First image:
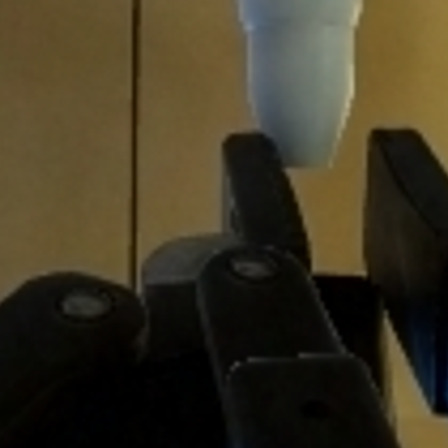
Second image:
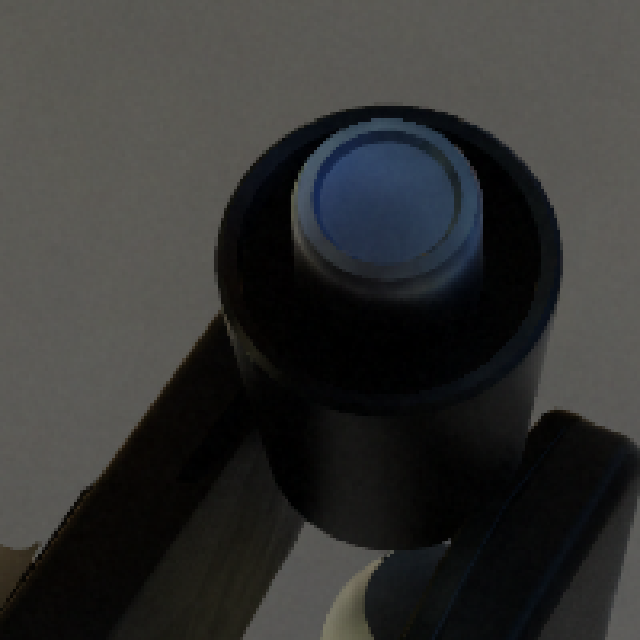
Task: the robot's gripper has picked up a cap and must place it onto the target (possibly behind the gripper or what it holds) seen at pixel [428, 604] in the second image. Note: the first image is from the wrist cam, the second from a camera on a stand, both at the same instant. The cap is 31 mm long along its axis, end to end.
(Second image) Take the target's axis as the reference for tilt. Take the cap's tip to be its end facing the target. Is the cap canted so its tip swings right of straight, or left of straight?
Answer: Left
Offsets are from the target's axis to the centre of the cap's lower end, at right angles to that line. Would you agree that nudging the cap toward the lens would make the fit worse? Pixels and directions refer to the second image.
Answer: No
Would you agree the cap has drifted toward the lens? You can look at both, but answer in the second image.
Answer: No
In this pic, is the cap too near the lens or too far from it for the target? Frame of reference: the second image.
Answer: Too far
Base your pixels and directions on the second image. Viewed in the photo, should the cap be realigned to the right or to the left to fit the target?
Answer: Right
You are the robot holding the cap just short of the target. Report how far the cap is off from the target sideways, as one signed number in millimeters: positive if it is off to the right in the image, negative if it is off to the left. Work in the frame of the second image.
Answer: -1.0 mm
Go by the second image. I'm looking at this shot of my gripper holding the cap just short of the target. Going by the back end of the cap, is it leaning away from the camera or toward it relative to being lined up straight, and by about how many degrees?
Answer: Away from the camera, 4°
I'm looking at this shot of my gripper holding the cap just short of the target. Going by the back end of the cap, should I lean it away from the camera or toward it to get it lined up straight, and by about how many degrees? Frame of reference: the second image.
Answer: Toward the camera, 4°
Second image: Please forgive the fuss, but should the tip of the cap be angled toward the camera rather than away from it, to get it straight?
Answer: No
